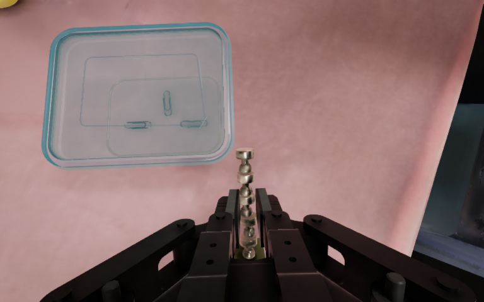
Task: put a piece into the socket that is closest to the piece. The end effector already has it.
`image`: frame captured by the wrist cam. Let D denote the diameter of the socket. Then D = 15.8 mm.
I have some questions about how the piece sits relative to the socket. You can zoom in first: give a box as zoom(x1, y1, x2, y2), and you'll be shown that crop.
zoom(200, 200, 300, 300)
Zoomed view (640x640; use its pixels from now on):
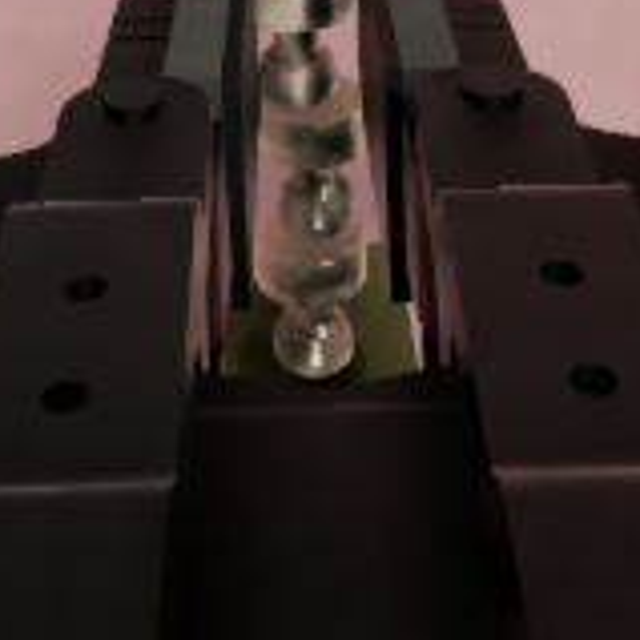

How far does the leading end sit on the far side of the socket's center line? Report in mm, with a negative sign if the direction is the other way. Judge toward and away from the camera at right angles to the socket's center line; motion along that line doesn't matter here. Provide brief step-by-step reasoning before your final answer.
Leading end at (314, 358), socket at (299, 368)
Gap along the axis ≈ 1.5 mm
Pushed straight in, it lands at (314, 367)
Its miss has a component of 0.5 px further from the camera
Scale that way ≈ 7.12 px/mm
Offset = 0.5 / 7.12 = 0.1 mm
Answer: 0.1

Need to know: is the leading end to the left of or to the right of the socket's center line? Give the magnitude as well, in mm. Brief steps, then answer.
Leading end at (314, 358), socket at (299, 368)
Gap along the axis ≈ 1.5 mm
Pushed straight in, it lands at (314, 367)
Its miss has a component of 15.1 px to the right
Scale that way ≈ 8.51 px/mm
Offset = 15.1 / 8.51 = 1.8 mm
Answer: 1.8 mm right

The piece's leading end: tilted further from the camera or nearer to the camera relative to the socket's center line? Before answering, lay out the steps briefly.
Leading end at (314, 358)
30 mm back along its center line: (305, 122)
If it were straight, that would be at (308, 155)
The difference has a component of 37.8 px further from the camera
At about 6.19 px/mm, that's 37.8 / 6.19 = 6.1 mm
Its back end leans asin(6.1 / 30) = 12° that way, so its leading end points nearer to the camera
Answer: Nearer
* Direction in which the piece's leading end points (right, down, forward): [0.04, 0.98, 0.19]
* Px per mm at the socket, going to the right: 8.5
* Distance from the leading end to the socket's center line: 1.8 mm
